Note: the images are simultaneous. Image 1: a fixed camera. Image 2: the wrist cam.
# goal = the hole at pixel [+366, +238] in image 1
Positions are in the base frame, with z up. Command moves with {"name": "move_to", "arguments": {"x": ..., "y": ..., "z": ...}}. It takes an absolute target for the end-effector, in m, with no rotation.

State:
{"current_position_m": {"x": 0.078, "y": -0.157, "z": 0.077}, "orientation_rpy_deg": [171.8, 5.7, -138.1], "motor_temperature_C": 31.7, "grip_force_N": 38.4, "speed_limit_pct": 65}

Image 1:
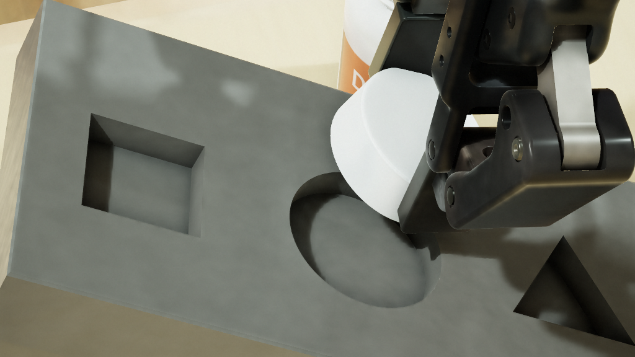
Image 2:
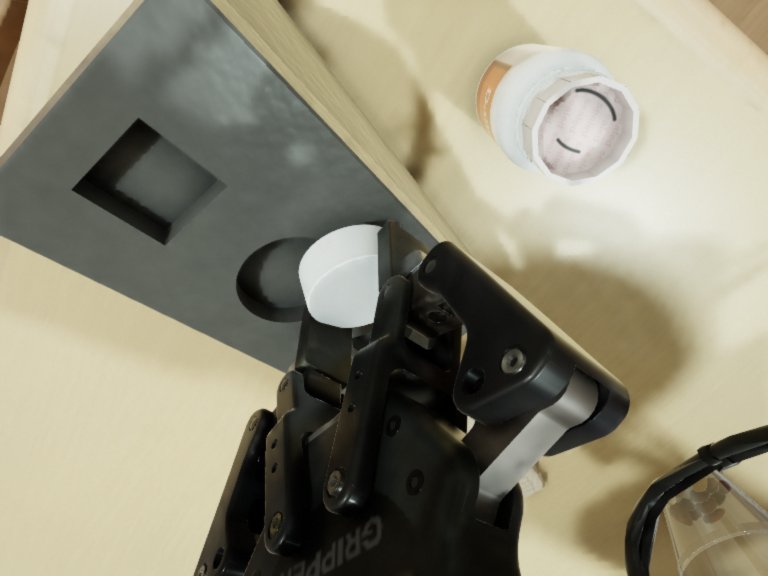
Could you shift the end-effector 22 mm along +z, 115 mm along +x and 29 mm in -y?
{"name": "move_to", "arguments": {"x": 0.193, "y": -0.186, "z": 0.099}}

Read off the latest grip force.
38.4 N
